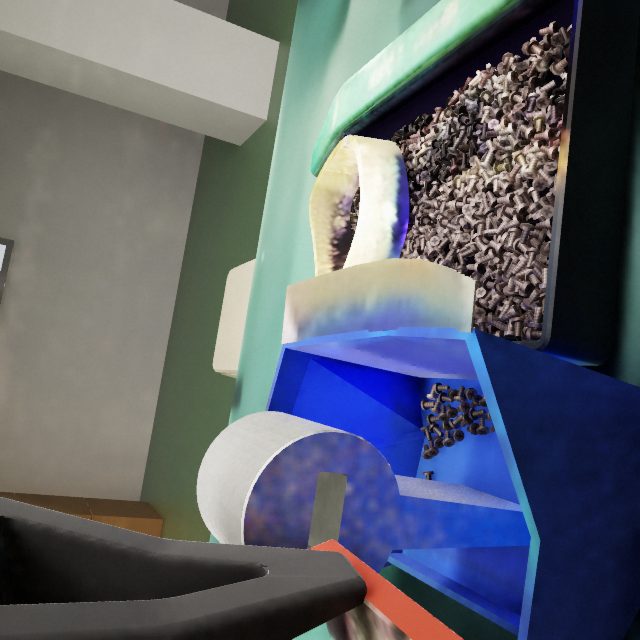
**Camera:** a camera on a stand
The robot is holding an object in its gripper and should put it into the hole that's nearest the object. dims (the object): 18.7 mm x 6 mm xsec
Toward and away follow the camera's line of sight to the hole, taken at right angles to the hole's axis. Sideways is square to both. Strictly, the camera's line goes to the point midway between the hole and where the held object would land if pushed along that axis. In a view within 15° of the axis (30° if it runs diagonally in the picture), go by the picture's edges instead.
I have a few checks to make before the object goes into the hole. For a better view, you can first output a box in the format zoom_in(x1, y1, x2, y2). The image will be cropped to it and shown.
zoom_in(210, 390, 460, 640)
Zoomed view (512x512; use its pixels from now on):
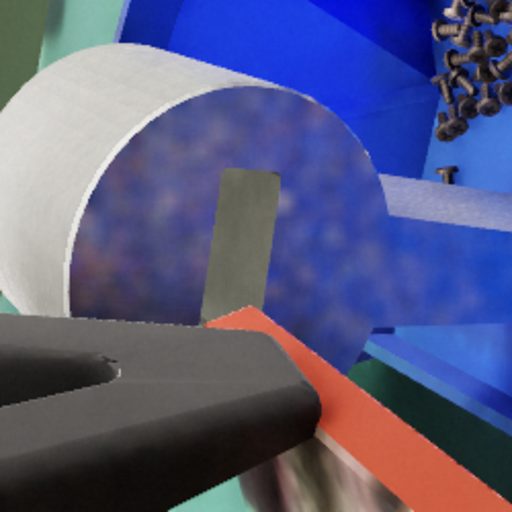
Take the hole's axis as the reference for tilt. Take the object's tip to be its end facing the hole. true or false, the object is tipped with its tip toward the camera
false
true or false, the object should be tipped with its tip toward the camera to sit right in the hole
true
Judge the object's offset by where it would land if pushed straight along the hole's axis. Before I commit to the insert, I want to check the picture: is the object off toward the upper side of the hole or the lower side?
It's off toward the lower side in the picture.
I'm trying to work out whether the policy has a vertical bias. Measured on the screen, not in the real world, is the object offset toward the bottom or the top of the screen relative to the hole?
Bottom
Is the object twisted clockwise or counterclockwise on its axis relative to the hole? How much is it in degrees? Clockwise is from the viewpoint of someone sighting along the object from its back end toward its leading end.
24.1° counterclockwise
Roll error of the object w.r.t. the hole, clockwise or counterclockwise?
counterclockwise
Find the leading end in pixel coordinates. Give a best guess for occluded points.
[247, 403]
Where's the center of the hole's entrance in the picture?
[238, 264]
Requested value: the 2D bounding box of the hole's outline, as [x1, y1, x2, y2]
[193, 167, 282, 361]
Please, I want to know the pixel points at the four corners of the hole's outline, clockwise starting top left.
[222, 167], [282, 172], [254, 361], [193, 360]
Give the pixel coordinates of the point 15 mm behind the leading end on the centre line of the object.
[311, 465]
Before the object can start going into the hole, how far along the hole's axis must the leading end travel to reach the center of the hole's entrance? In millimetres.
8.3 mm
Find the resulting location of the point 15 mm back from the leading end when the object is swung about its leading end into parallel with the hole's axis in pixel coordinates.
[322, 465]
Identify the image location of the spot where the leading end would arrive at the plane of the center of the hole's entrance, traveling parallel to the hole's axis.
[212, 374]
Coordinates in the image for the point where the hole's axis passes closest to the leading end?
[275, 287]
